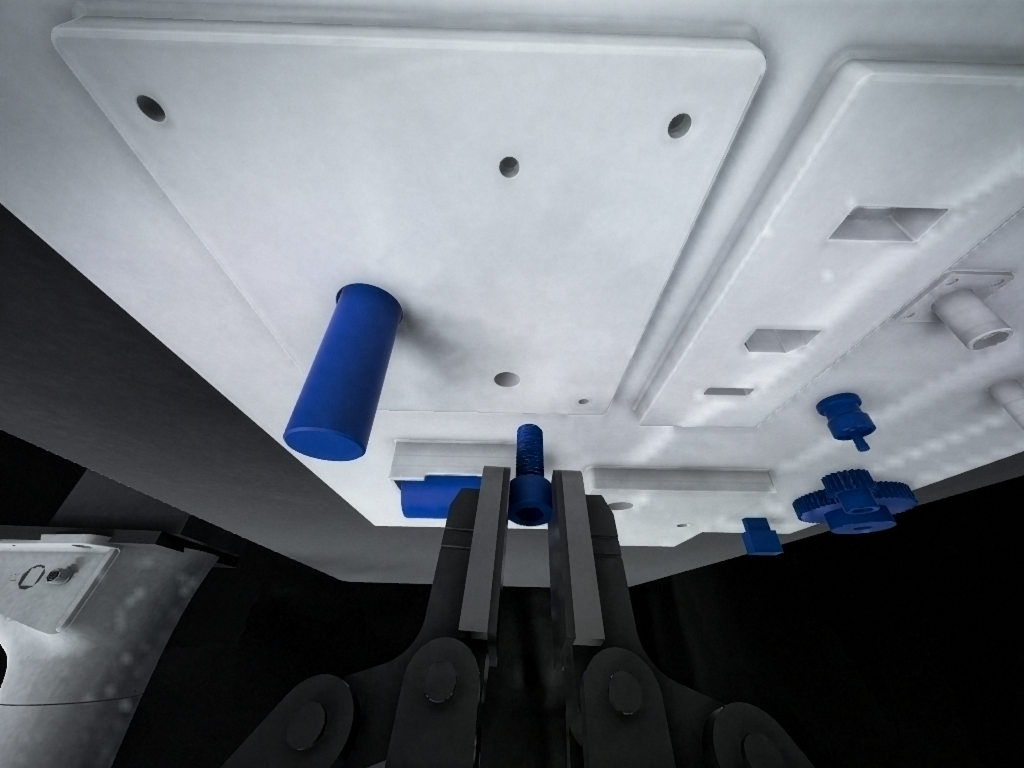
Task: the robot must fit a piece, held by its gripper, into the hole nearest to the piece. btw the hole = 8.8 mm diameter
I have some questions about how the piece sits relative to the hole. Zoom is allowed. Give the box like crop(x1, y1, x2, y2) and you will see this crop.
crop(430, 330, 690, 590)
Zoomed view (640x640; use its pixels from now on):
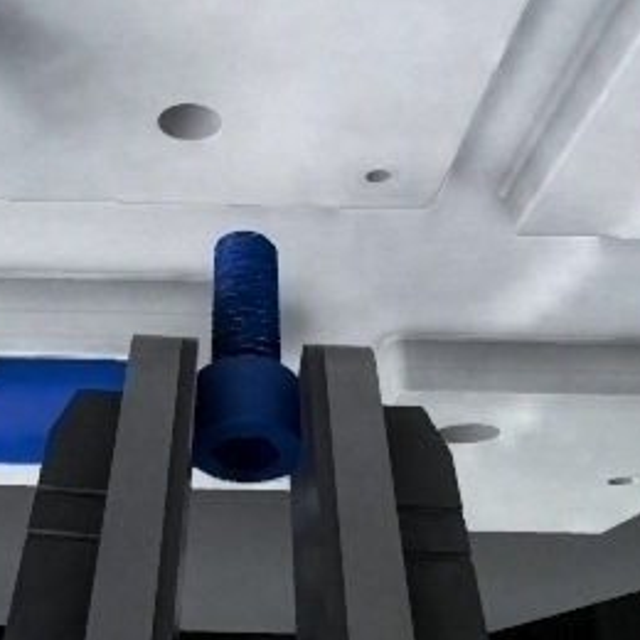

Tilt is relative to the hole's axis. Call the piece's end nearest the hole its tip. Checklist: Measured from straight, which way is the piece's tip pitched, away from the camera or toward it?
The tip is pitched 15° away from the camera.

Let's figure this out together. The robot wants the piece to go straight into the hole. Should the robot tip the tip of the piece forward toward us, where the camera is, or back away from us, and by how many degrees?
Forward toward us, 15 degrees.
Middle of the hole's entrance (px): (190, 123)
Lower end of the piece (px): (245, 250)
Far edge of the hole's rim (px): (190, 141)
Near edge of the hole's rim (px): (189, 104)
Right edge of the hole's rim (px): (222, 123)
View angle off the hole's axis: 55°
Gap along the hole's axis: 20.0 mm
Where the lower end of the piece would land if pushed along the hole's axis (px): (243, 123)
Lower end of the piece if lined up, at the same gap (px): (187, 250)
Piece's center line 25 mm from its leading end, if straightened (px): (249, 450)
